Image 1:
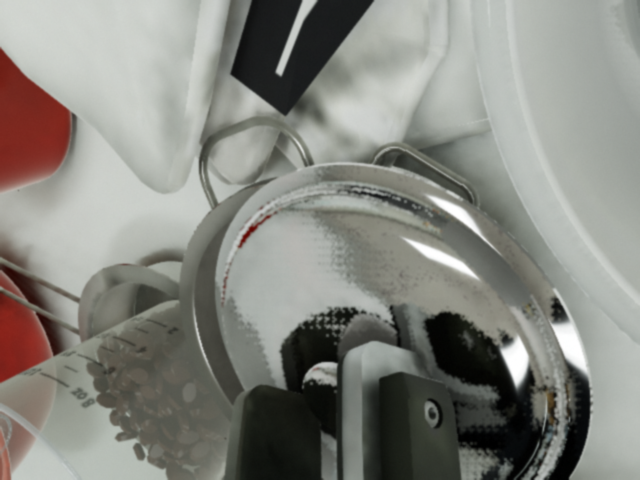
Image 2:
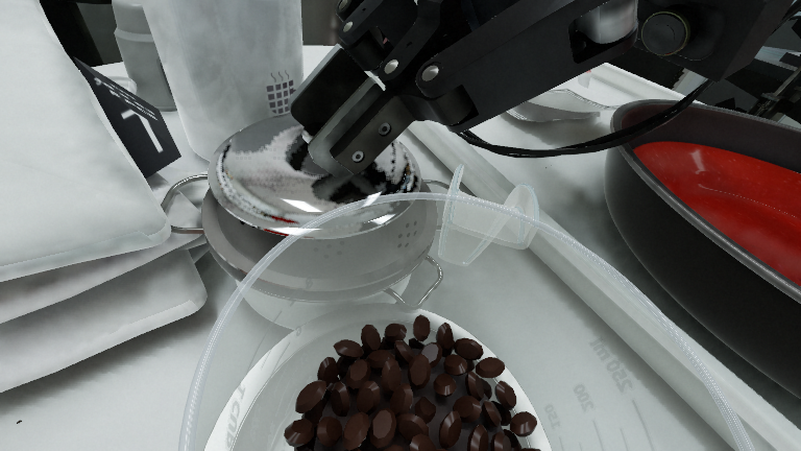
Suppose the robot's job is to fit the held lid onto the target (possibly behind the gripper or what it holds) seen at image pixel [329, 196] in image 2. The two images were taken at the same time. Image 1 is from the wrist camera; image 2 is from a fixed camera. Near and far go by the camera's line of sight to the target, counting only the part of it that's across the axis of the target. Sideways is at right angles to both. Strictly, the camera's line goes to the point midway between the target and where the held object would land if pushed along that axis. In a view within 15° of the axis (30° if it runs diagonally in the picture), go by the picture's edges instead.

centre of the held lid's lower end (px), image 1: [371, 358]
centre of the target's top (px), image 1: [319, 363]
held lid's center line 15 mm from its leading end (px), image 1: [340, 393]
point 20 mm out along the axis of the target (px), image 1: [276, 408]
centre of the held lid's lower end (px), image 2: [322, 165]
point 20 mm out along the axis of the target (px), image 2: [329, 157]
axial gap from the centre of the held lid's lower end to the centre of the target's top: 3.4 mm
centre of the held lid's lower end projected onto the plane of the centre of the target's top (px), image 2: [322, 171]
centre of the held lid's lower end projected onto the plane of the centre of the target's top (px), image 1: [377, 350]
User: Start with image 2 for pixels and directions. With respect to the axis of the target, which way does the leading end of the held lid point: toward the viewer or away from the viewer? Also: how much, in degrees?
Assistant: away, 1.3°
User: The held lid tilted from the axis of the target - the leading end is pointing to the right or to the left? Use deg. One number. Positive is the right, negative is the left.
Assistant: 0.3
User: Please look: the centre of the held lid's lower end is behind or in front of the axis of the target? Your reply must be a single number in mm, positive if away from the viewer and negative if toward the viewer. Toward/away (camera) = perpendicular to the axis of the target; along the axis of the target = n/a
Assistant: 19.6
